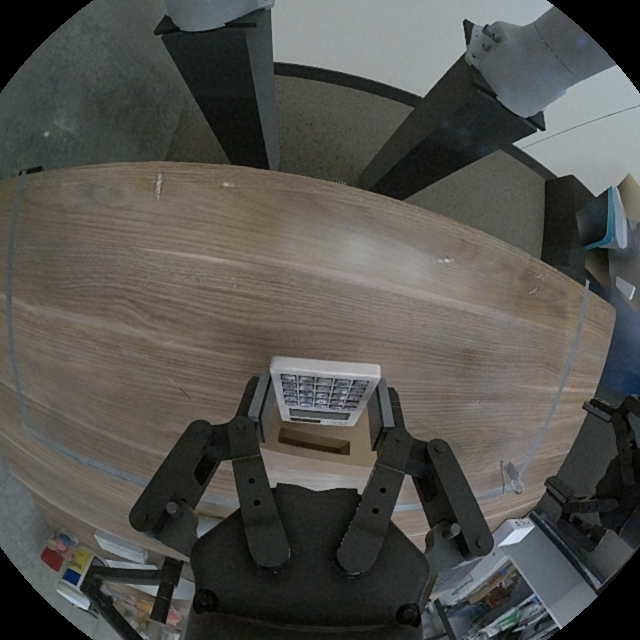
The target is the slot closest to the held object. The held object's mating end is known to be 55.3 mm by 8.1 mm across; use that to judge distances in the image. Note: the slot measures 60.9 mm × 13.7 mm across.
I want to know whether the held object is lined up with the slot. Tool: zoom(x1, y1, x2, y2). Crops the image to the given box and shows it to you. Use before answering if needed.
zoom(210, 260, 410, 460)
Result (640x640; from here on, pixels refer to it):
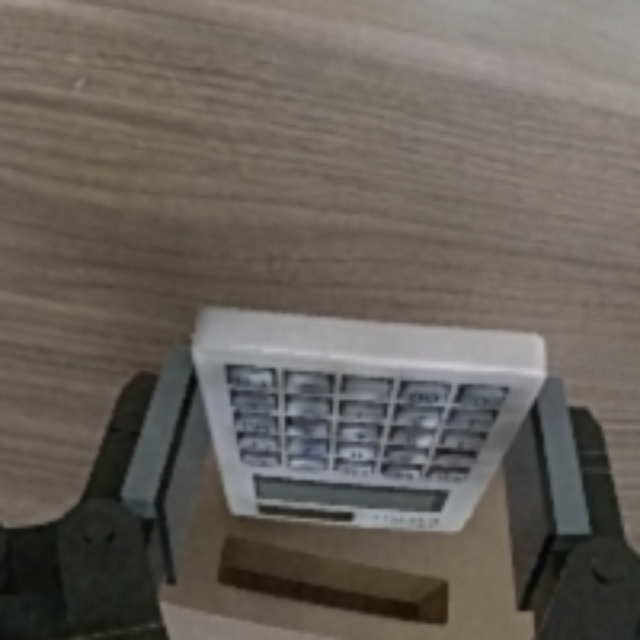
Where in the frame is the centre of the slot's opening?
(337, 583)
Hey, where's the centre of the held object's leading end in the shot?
(346, 511)
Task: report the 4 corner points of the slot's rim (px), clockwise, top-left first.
(224, 534), (449, 579), (447, 627), (215, 583)
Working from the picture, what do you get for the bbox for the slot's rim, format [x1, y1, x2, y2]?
[215, 534, 449, 627]
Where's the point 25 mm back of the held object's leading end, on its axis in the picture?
(351, 477)
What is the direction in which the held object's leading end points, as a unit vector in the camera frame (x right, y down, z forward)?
[-0.05, 0.62, 0.79]
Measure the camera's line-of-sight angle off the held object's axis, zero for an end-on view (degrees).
17
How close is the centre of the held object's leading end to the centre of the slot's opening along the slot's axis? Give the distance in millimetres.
20.0 mm
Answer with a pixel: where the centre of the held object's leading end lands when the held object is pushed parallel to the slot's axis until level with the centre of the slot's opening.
(322, 540)
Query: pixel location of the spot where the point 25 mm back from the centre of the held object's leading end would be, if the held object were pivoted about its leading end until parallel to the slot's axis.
(382, 466)
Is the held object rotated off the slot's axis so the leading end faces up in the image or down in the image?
up
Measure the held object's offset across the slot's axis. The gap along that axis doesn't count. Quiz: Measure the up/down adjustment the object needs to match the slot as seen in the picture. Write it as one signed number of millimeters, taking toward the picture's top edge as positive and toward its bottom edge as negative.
-11.7 mm
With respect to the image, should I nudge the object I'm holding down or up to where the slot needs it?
down
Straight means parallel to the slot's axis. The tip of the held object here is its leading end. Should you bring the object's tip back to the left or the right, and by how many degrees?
The left, 16°
